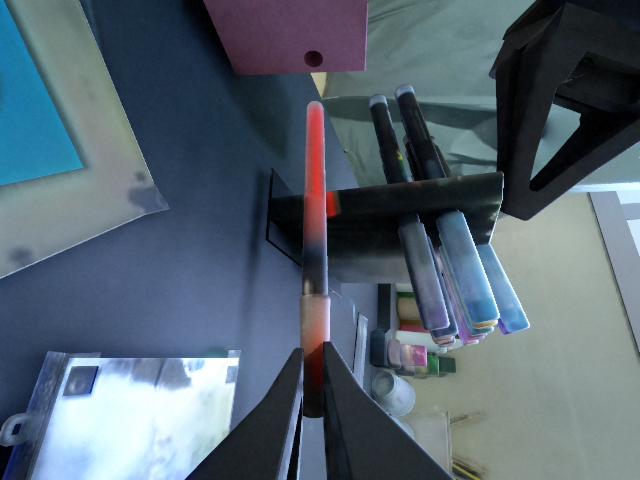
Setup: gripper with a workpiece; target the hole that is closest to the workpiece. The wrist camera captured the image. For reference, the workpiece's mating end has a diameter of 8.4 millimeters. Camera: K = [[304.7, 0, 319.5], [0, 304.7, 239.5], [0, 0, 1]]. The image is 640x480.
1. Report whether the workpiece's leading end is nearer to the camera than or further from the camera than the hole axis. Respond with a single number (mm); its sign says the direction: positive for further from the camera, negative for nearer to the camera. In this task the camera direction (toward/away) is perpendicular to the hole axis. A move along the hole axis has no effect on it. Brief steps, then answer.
Leading end at (315, 105), hole at (313, 59)
Gap along the axis ≈ 25.3 mm
Pushed straight in, it lands at (318, 63)
Its miss has a component of 4.1 px further from the camera
Scale that way ≈ 1.76 px/mm
Offset = 4.1 / 1.76 = 2.3 mm
Answer: +2.3

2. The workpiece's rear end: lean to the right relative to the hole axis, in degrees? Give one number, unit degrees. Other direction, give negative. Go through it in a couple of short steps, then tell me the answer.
Leading end at (315, 105)
50 mm back along its center line: (314, 201)
If it were straight, that would be at (306, 202)
The difference has a component of 8.3 px to the right
At about 2.39 px/mm, that's 8.3 / 2.39 = 3.5 mm
Its rear end leans asin(3.5 / 50) = 4° that way, so its leading end points to the left
Answer: +4

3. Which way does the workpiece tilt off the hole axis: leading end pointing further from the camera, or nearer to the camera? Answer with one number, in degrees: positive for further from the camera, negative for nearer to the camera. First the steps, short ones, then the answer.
Leading end at (315, 105)
50 mm back along its center line: (314, 201)
If it were straight, that would be at (306, 202)
The difference has a component of 0.9 px nearer to the camera
At about 1.02 px/mm, that's 0.9 / 1.02 = 0.9 mm
Its rear end leans asin(0.9 / 50) = 1° that way, so its leading end points further from the camera
Answer: +1

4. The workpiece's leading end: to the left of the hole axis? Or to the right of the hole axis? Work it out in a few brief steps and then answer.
Leading end at (315, 105), hole at (313, 59)
Gap along the axis ≈ 25.3 mm
Pushed straight in, it lands at (318, 63)
Its miss has a component of 5.9 px to the right
Scale that way ≈ 2.04 px/mm
Offset = 5.9 / 2.04 = 2.9 mm
Answer: Right

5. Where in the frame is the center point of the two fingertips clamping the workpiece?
(313, 358)

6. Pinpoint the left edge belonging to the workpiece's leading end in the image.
(307, 104)

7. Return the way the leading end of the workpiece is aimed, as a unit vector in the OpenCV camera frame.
[0.00, -0.95, 0.32]

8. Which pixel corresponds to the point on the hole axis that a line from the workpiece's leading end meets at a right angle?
(309, 100)

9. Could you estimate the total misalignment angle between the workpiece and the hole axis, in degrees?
4 degrees
